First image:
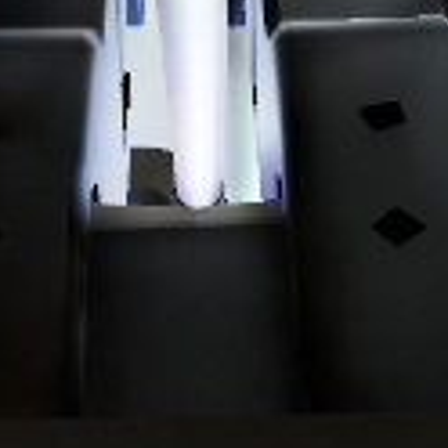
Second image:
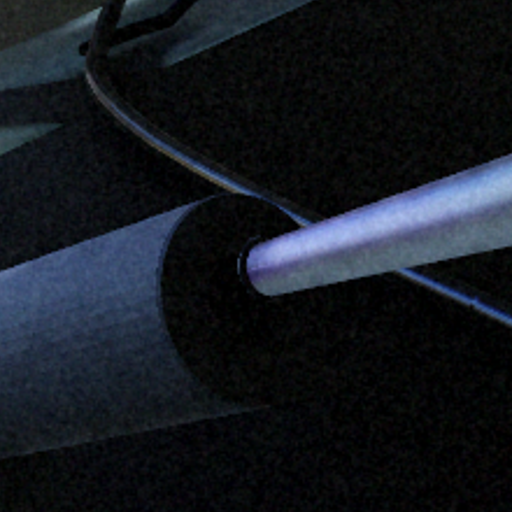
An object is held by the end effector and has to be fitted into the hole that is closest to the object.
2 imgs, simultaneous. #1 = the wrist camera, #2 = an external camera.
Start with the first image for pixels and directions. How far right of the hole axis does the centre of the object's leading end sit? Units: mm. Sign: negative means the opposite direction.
6.9
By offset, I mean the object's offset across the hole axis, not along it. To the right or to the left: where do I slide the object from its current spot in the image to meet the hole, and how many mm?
To the left, 6.9 mm
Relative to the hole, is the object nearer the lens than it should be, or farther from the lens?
Nearer
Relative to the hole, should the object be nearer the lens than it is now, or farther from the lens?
Farther
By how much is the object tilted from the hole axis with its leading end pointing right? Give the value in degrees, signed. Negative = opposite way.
2
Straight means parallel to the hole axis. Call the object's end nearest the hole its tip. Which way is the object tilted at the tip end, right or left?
Right
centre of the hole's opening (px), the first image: (138, 224)
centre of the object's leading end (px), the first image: (199, 193)
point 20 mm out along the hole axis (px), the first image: (138, 127)
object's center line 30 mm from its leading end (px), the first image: (194, 32)
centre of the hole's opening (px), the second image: (248, 299)
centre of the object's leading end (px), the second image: (261, 269)
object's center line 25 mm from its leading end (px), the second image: (455, 216)
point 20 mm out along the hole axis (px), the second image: (380, 263)
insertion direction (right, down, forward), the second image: [-0.54, 0.13, 0.83]
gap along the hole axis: 11.9 mm
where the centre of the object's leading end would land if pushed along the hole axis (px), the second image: (187, 291)
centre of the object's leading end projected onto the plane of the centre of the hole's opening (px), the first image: (197, 249)
